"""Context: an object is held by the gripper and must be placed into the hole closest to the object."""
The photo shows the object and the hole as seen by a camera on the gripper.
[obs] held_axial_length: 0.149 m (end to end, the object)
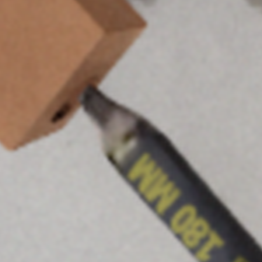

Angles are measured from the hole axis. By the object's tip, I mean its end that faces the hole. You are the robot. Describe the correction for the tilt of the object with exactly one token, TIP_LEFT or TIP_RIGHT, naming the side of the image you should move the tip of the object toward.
TIP_LEFT
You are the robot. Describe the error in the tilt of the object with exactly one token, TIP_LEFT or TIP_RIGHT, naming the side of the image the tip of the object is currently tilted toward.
TIP_RIGHT
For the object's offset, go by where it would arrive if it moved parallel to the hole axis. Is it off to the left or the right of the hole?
right
